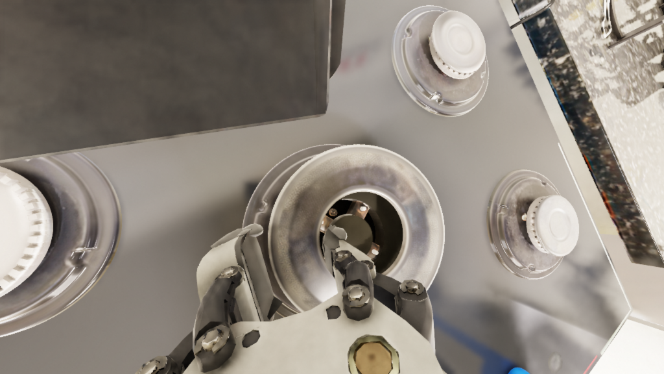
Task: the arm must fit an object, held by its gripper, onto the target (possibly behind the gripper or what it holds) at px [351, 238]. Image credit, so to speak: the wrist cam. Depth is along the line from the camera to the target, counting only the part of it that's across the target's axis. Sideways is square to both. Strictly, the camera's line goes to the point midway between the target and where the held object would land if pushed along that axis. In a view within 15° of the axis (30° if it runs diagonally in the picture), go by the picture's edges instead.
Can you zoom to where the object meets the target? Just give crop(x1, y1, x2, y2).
crop(220, 90, 480, 350)
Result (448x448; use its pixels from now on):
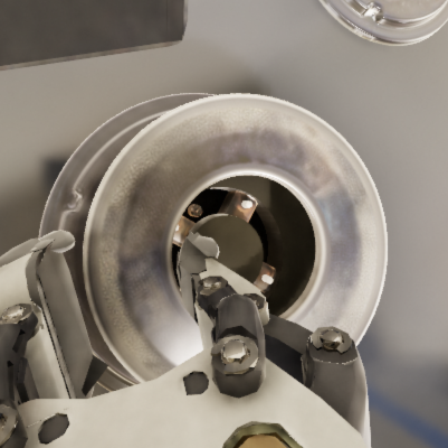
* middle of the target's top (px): (226, 255)
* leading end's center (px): (245, 250)
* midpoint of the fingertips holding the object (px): (132, 270)
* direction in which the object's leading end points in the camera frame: [-0.18, 0.03, 0.98]
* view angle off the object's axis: 22°
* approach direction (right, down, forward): [-0.25, 0.09, 0.96]
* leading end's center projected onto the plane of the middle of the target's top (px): (227, 243)

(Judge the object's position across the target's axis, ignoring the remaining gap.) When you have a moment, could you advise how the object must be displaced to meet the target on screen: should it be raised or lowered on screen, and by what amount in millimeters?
Lowered, 6 mm

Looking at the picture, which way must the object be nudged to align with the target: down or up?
Down

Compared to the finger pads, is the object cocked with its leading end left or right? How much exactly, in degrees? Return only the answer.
left, 1°

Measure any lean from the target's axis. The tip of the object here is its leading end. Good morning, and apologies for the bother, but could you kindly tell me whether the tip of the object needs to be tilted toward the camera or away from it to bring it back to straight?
Toward

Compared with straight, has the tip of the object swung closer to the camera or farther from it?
farther
